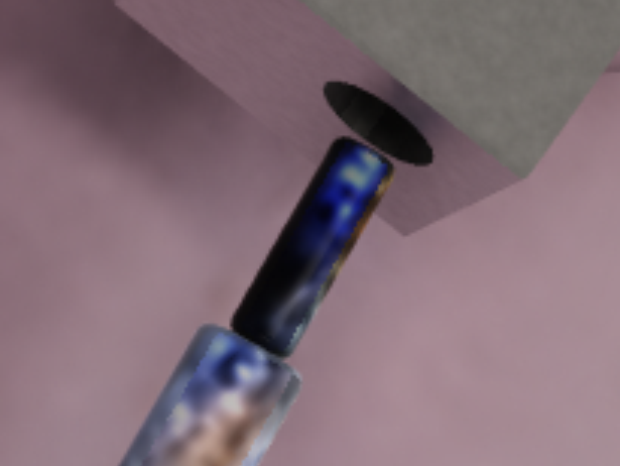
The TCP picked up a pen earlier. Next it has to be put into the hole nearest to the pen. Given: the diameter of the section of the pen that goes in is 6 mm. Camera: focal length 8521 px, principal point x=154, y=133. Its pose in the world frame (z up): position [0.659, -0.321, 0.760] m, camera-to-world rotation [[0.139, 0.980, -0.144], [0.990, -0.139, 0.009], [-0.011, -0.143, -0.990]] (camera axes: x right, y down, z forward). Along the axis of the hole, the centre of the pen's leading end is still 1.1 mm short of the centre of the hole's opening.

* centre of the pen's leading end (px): x=369, y=148
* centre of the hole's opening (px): x=378, y=123
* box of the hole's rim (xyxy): [322, 80, 433, 165]
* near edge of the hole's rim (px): x=391, y=105
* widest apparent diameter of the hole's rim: 133 px
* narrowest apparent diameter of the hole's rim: 43 px
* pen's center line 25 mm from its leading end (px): x=221, y=407
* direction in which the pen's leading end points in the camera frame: [0.50, -0.86, 0.07]
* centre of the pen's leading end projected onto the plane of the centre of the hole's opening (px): x=376, y=138
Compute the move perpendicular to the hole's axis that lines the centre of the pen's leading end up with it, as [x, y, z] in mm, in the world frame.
[-0.8, 0.2, 3.3]
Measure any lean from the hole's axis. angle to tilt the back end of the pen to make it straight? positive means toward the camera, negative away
+13.9°
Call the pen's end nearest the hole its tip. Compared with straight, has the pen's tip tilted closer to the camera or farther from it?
Closer to the camera.
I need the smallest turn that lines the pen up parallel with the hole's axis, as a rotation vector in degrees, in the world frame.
[-9, -11, -5]
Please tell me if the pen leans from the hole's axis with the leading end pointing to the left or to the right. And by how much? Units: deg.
left, 6.1°
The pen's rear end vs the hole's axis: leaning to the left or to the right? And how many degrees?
right, 6.1°
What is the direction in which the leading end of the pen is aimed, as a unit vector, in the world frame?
[-0.79, 0.61, 0.05]
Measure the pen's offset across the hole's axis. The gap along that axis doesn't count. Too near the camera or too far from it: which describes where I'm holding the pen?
Too far from it.
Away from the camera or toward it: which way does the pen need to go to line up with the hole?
toward
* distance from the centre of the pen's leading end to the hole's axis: 3.4 mm
